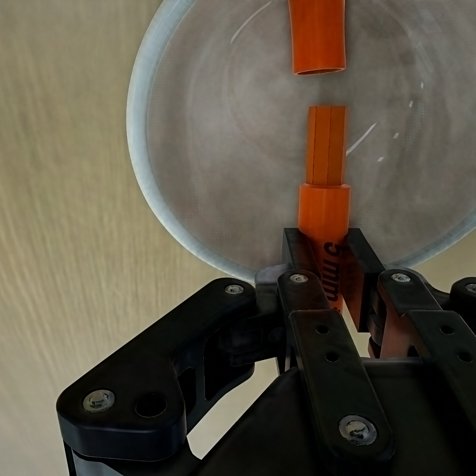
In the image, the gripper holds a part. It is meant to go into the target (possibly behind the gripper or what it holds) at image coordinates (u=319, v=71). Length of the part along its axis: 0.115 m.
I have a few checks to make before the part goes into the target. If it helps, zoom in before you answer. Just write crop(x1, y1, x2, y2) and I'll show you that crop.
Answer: crop(240, 40, 460, 260)
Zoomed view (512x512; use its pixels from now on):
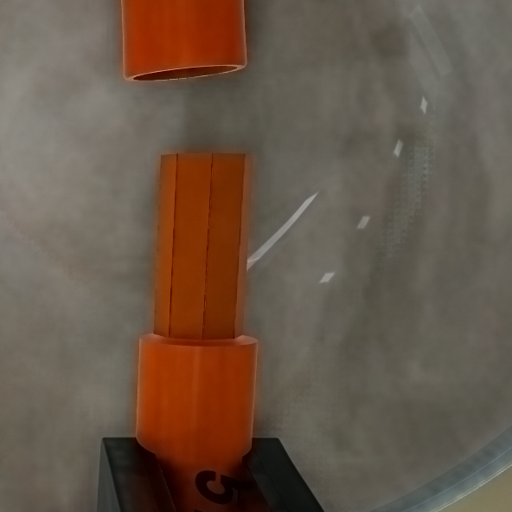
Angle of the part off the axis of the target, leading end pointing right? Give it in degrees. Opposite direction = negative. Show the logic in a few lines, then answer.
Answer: Leading end at (207, 154)
50 mm back along its center line: (190, 483)
If it were straight, that would be at (217, 481)
The difference has a component of 27.4 px left
At about 6.42 px/mm, that's 27.4 / 6.42 = 4.3 mm
Its tail end leans asin(4.3 / 50) = 5° that way, so its leading end points right
Answer: +5
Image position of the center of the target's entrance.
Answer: (184, 73)
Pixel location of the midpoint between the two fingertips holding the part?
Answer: (184, 494)
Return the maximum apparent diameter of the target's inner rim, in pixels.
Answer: 104 px
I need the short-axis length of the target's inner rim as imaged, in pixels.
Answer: 10 px
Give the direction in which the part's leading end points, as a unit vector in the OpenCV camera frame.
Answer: [0.00, -0.97, -0.24]
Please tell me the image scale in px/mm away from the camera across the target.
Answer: 0.6
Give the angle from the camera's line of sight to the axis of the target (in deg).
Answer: 85 deg
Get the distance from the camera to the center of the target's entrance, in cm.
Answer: 16.6 cm
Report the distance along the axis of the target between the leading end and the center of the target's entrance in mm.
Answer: 11.7 mm
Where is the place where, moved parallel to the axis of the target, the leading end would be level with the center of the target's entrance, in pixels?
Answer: (204, 71)
